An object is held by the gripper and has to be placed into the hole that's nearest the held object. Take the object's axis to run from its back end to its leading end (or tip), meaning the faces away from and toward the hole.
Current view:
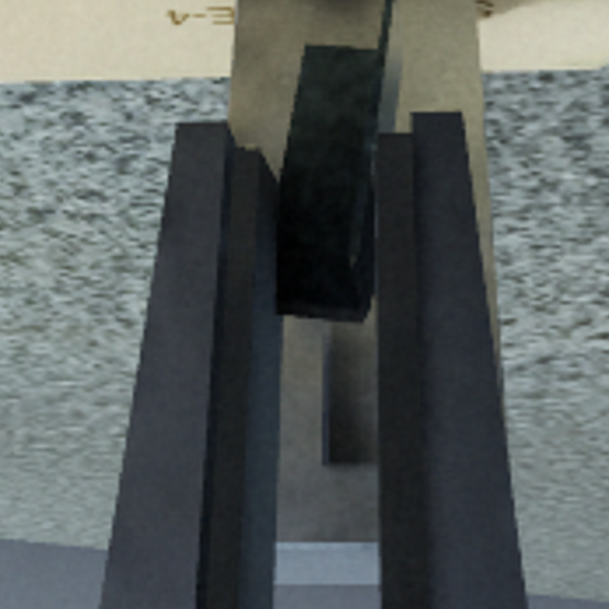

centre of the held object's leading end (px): [336, 176]
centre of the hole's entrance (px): [375, 340]
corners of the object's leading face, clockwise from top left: [306, 47], [405, 55], [371, 327], [256, 313]
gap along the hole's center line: 55 mm
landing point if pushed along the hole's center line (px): [384, 370]
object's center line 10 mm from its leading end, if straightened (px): [322, 122]
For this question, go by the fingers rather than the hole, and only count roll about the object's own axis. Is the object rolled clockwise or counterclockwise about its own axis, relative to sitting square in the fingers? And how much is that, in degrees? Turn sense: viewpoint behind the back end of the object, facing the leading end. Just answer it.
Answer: 7.9° clockwise
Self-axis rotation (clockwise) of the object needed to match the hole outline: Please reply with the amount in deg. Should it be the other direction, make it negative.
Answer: -7.7
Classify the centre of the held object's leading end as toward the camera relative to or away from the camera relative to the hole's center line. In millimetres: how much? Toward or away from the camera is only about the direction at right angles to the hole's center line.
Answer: 4 mm toward
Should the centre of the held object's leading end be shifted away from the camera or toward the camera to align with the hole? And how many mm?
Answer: 4 mm away
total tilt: 0.7°
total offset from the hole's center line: 4 mm
